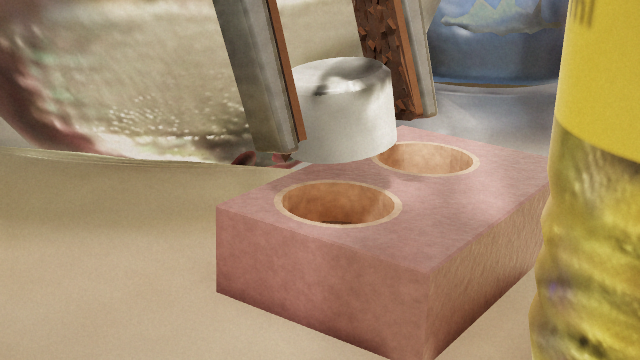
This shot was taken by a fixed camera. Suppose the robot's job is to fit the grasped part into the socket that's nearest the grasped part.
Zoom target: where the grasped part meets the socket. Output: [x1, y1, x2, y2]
[230, 30, 470, 270]
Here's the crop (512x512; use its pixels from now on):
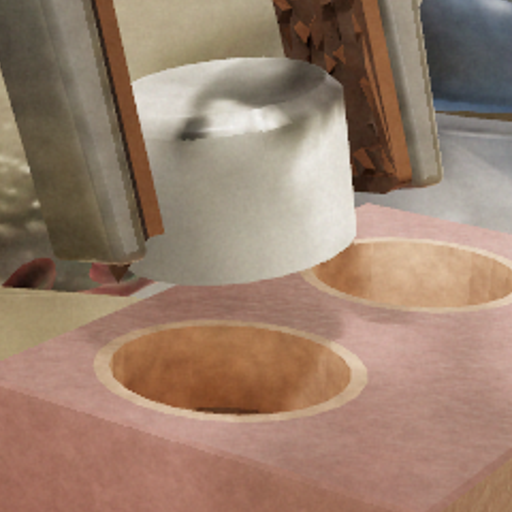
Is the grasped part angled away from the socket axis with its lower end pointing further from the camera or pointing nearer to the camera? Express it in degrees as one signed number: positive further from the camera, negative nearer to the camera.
+3
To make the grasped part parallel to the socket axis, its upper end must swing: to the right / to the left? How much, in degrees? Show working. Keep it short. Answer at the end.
Lower end at [237, 240]
20 mm back along its center line: [218, 86]
If it were straight, that would be at [245, 83]
The difference has a component of 26.1 px to the left
At about 8.22 px/mm, that's 26.1 / 8.22 = 3.2 mm
Its upper end leans asin(3.2 / 20) = 9° that way, so its lower end points to the right
So: 9° right
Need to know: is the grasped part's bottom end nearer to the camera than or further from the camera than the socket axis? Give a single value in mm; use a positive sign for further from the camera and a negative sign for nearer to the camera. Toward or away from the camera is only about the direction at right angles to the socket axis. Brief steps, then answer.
Lower end at [237, 240], socket at [230, 367]
Gap along the axis ≈ 15.8 mm
Pushed straight in, it lands at [232, 357]
Its miss has a component of 9.8 px further from the camera
Scale that way ≈ 2.85 px/mm
Offset = 9.8 / 2.85 = 3.4 mm
So: +3.4
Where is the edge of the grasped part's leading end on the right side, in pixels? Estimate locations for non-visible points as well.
[356, 227]
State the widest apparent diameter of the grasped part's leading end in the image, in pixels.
239
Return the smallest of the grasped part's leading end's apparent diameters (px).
81
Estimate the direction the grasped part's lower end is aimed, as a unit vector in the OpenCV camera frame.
[0.12, 0.92, 0.38]
